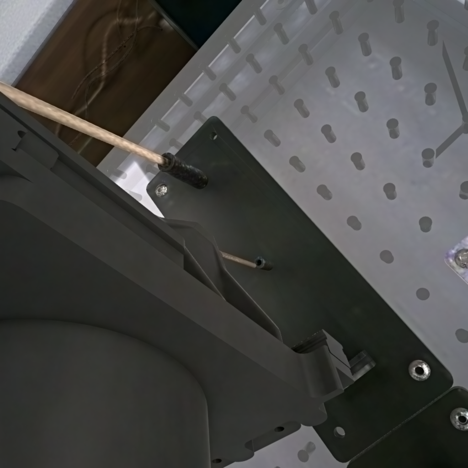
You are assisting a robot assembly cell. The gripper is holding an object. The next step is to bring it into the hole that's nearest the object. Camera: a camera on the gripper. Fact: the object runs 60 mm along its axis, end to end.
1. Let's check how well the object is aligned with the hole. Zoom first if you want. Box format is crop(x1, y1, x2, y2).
crop(210, 220, 310, 320)
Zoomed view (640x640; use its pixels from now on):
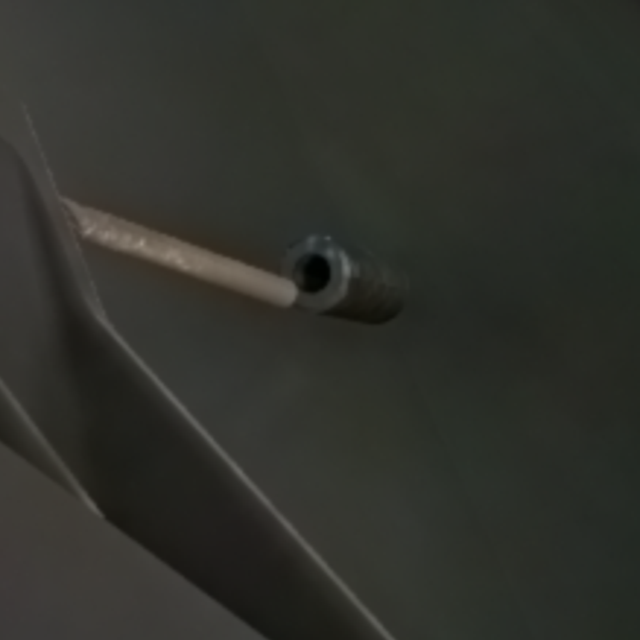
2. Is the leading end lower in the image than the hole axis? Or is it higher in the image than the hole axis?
lower
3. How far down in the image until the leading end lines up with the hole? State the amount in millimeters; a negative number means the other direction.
-2
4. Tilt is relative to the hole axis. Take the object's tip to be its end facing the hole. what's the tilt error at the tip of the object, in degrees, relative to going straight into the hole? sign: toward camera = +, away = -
+7°
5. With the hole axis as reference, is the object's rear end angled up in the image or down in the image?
up
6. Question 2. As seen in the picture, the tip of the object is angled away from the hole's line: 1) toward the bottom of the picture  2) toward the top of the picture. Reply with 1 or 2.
1
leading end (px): (285, 293)
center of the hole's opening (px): (311, 273)
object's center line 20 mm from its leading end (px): (156, 248)
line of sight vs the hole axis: 23 degrees
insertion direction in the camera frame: [0.43, 0.15, 0.89]
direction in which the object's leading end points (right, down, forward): [0.52, 0.24, 0.82]
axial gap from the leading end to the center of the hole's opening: 5 mm
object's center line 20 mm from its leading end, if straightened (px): (181, 271)
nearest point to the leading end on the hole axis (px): (286, 267)
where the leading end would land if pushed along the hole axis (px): (311, 299)
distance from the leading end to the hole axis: 2 mm
